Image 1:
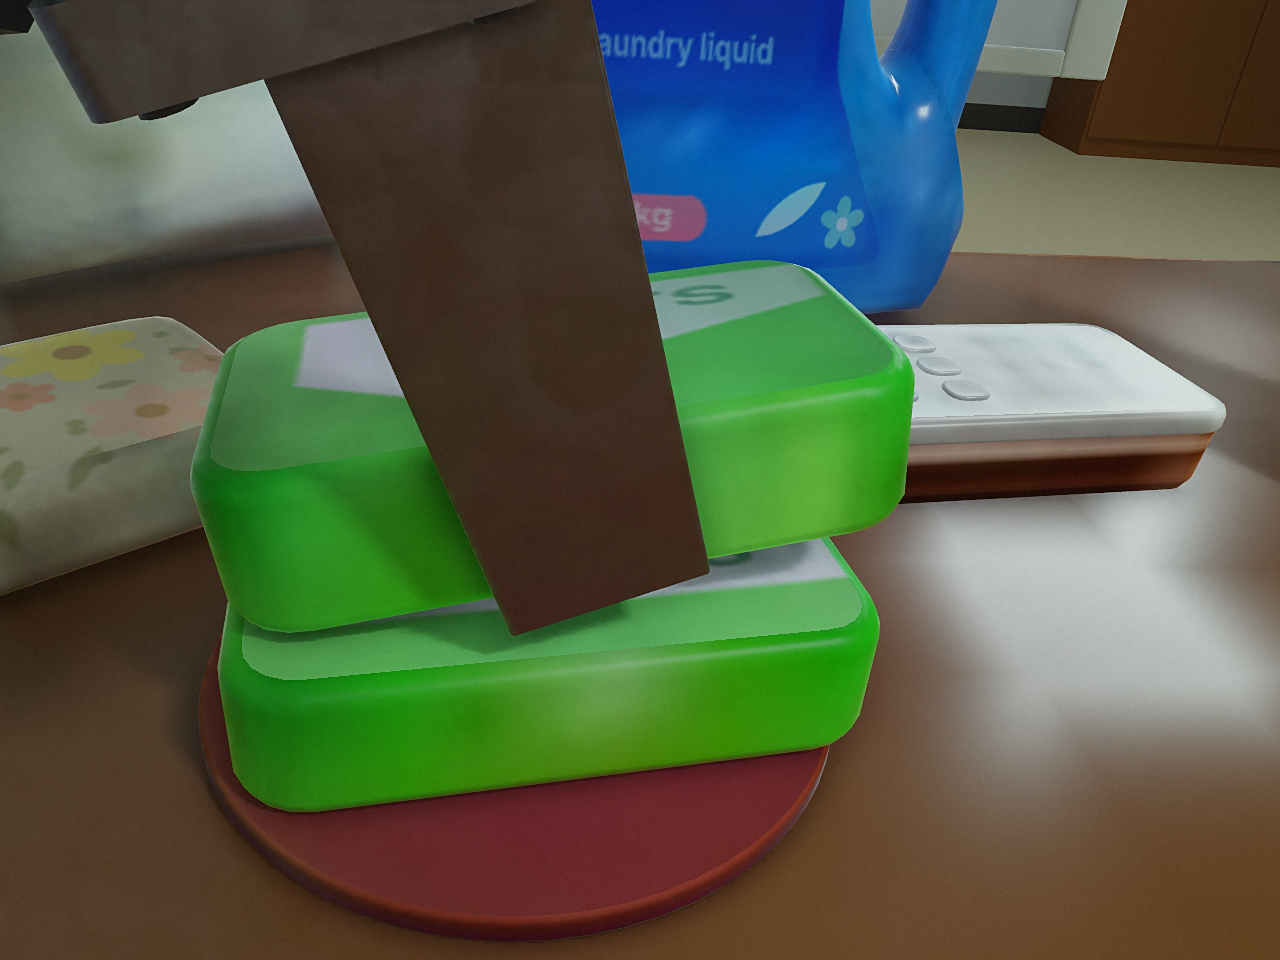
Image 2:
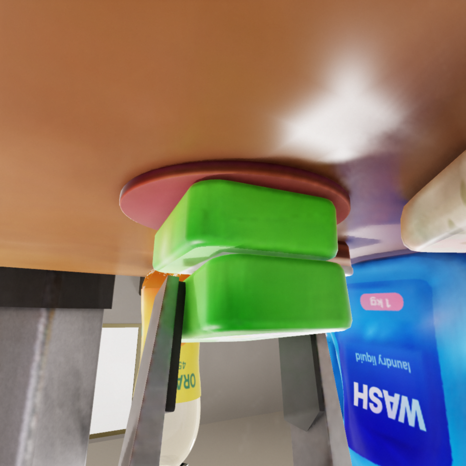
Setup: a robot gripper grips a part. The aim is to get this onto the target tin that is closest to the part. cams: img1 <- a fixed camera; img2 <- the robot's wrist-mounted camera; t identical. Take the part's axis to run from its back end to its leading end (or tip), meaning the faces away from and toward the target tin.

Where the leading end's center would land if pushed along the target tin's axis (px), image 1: (562, 526)
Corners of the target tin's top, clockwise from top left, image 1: (248, 469), (770, 445), (905, 634), (210, 702)

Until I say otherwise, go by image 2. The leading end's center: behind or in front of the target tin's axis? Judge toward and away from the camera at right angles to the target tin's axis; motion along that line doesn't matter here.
Behind

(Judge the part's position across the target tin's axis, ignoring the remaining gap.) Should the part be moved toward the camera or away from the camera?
toward the camera
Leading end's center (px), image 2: (236, 283)
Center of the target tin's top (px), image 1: (551, 545)
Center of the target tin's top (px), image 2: (228, 266)

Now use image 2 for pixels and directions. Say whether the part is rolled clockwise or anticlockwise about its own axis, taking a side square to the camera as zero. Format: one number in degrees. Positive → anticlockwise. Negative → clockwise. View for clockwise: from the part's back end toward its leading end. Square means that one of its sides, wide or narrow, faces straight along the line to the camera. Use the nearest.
-24
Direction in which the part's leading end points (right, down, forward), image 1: [0.05, 0.85, 0.52]

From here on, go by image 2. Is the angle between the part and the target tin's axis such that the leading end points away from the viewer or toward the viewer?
Away

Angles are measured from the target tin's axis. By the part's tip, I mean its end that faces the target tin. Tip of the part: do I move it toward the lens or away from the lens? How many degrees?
Toward the lens, 7°
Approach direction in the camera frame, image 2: [0.03, -0.97, 0.24]
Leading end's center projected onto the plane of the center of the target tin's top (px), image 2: (236, 268)
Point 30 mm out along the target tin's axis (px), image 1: (560, 348)
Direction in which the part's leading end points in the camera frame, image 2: [-0.03, -0.94, 0.35]

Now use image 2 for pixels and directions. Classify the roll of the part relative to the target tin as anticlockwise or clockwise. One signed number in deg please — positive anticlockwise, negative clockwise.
-1

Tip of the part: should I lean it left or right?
Right.
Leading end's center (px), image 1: (564, 487)
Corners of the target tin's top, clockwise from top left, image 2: (150, 272), (194, 241), (349, 258), (243, 278)
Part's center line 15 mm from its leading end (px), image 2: (237, 320)
